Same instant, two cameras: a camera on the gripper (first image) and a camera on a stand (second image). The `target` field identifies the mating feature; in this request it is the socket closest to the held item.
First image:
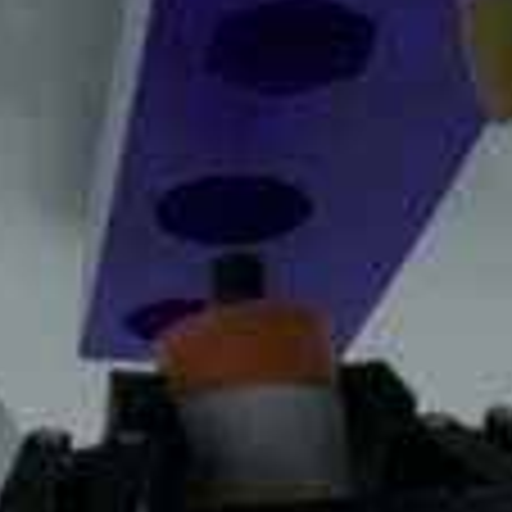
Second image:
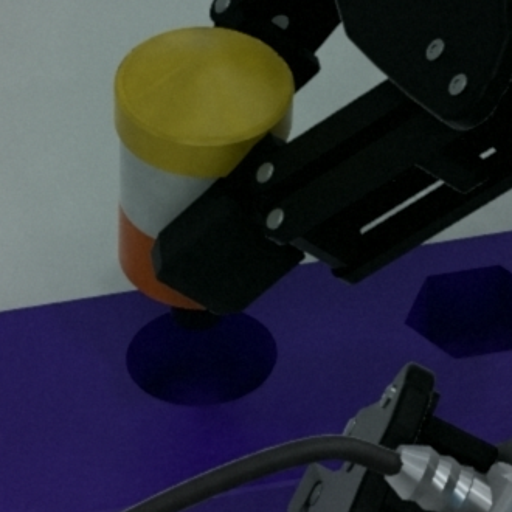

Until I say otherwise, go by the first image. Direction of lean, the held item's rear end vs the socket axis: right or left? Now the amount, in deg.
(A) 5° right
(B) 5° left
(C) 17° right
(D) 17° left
A
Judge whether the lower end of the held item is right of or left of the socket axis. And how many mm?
right, 0.2 mm
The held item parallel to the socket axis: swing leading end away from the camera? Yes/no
no
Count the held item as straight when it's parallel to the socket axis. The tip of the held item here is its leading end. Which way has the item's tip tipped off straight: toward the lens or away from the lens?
Away from the lens, by 3°.
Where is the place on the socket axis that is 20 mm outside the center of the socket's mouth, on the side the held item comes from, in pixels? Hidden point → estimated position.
(233, 322)
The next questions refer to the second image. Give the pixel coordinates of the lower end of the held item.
(196, 315)
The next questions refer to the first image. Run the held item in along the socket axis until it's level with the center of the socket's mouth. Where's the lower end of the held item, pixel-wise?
(234, 213)
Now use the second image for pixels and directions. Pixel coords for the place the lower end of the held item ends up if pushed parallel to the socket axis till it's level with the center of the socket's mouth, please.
(200, 356)
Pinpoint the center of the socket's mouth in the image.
(201, 355)
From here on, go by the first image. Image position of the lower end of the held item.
(234, 263)
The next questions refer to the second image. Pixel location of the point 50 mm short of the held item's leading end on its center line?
(203, 92)
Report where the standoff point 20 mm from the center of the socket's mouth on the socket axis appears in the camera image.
(194, 265)
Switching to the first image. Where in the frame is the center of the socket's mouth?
(233, 212)
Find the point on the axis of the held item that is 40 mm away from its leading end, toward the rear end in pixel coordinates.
(256, 493)
